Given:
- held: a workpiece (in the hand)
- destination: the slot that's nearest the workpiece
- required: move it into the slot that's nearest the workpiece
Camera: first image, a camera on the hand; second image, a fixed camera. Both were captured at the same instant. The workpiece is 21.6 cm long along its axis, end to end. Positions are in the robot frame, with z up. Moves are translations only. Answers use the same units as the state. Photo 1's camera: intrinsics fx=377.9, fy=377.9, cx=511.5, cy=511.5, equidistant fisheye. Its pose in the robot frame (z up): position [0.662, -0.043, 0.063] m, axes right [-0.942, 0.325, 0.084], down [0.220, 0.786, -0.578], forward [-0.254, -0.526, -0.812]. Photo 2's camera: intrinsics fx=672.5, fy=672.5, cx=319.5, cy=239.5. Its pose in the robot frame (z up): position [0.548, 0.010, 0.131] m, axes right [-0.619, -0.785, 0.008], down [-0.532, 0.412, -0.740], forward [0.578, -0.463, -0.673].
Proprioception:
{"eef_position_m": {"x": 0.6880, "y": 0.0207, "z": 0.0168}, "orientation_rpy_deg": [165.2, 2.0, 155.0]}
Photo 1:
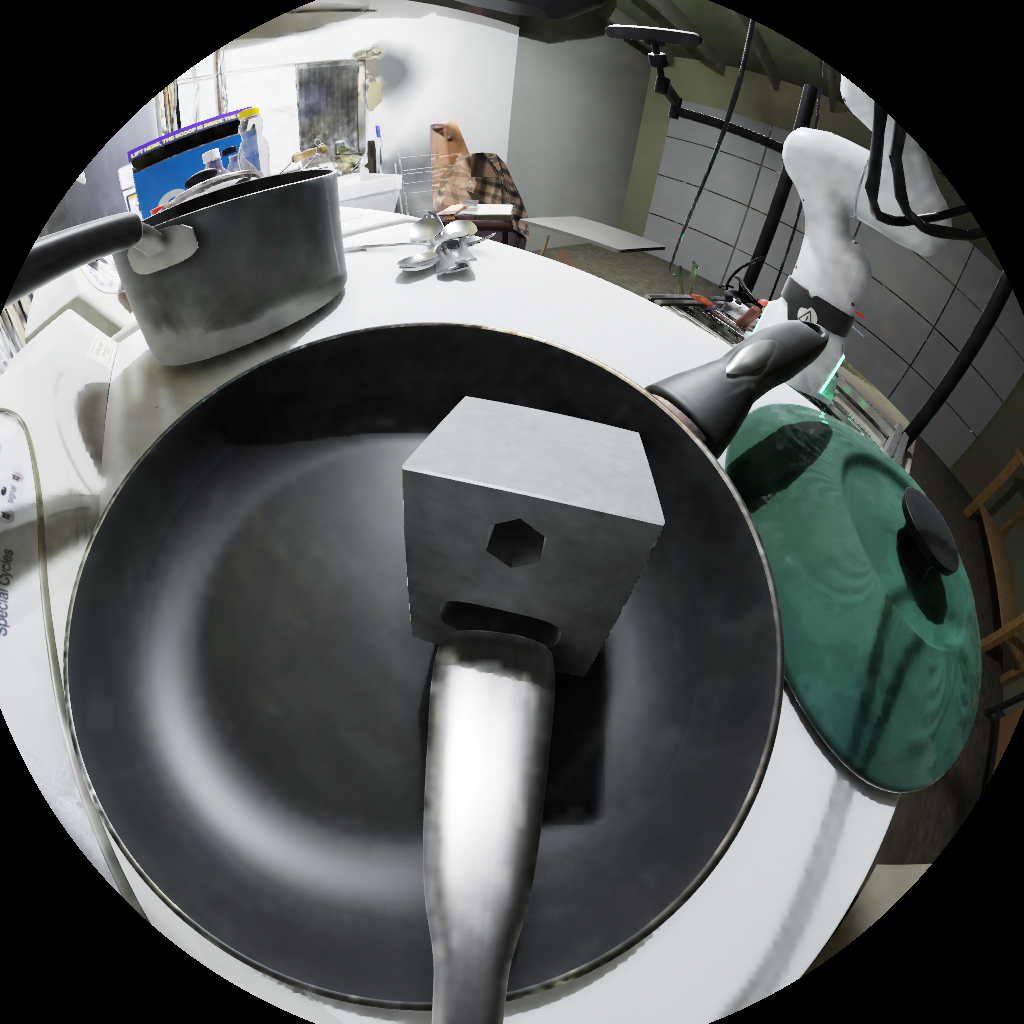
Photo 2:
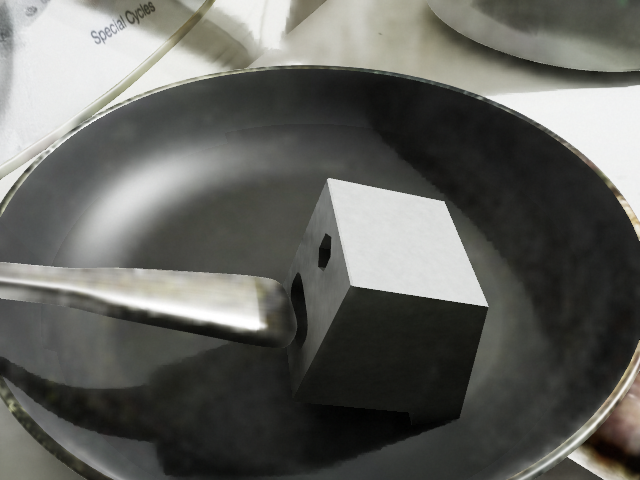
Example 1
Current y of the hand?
0.0207 m

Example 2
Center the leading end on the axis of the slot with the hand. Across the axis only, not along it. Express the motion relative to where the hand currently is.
{"x": -0.0003, "y": -0.0007, "z": 0.0022}
